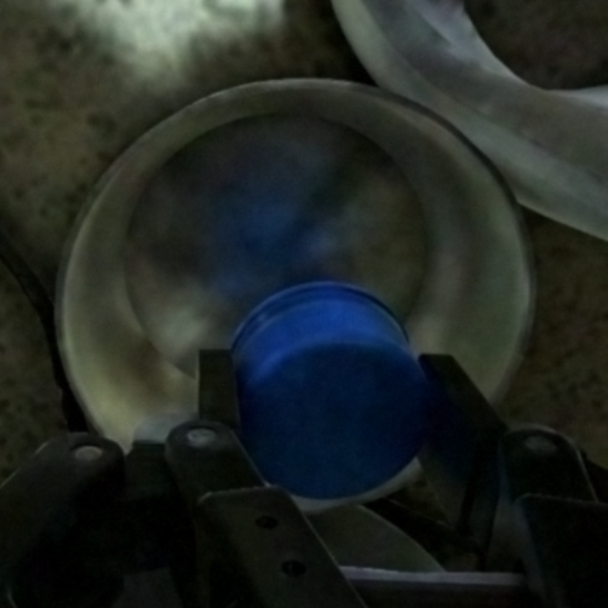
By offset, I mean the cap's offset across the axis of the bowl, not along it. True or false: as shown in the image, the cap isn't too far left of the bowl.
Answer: True
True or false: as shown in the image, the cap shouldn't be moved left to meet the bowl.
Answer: False
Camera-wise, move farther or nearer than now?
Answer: Nearer
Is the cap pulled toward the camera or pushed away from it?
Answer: pushed
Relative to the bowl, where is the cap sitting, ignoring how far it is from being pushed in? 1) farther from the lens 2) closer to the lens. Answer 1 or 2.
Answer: 1
